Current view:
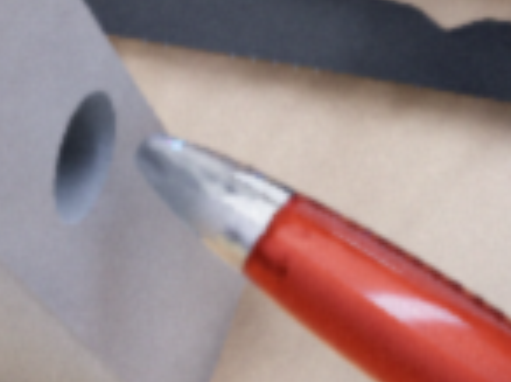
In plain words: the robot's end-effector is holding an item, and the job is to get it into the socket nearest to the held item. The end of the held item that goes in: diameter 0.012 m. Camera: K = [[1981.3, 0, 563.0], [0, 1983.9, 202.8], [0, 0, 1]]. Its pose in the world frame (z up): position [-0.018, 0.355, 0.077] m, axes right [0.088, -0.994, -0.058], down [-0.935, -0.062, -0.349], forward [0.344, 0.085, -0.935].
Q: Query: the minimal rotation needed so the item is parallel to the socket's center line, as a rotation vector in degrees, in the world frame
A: [-15, 3, 17]
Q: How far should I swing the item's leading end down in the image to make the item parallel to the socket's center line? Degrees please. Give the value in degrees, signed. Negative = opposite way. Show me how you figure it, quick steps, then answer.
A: Leading end at (142,146)
30 mm back along its center line: (395,317)
If it were straight, that would be at (432,217)
The difference has a component of 107.2 px down in the image
At about 10.3 px/mm, that's 107.2 / 10.3 = 10.4 mm
Its back end leans asin(10.4 / 30) = 20° that way, so its leading end points up in the image
Answer: +20
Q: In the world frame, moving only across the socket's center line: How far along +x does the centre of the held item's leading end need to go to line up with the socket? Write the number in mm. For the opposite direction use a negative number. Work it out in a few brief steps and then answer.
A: Move down in the image ≈ 2.4 mm, along [-0.94, 0.18, -0.30]
Move farther from the camera ≈ -5.8 mm, along [0.29, -0.05, -0.95]
x: 2.4 × -0.94 + -5.8 × 0.29 = -3.9 mm
Answer: -3.9
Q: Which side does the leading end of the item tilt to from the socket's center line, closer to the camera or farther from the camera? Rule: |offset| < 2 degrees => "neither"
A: closer
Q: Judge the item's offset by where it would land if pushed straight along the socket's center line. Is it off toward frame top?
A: Yes
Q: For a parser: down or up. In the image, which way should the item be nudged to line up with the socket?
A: down
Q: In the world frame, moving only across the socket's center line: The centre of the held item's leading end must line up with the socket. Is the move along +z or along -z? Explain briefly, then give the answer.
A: Move down in the image ≈ 2.4 mm, along [-0.94, 0.18, -0.30]
Move farther from the camera ≈ -5.8 mm, along [0.29, -0.05, -0.95]
z: 2.4 × -0.3 + -5.8 × -0.95 = 4.8 mm
Answer: +z
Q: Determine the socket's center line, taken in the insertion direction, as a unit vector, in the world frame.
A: [0.18, 0.98, 0.00]
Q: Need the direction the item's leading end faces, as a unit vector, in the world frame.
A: [0.45, 0.86, 0.25]
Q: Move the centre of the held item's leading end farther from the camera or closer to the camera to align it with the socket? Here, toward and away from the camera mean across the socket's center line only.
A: closer
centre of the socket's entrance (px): (85,157)
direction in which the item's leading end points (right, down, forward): [-0.83, -0.56, -0.01]
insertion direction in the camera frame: [-0.96, -0.23, 0.15]
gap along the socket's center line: 3.0 mm
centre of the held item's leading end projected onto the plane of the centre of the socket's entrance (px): (113,139)
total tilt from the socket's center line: 22 degrees
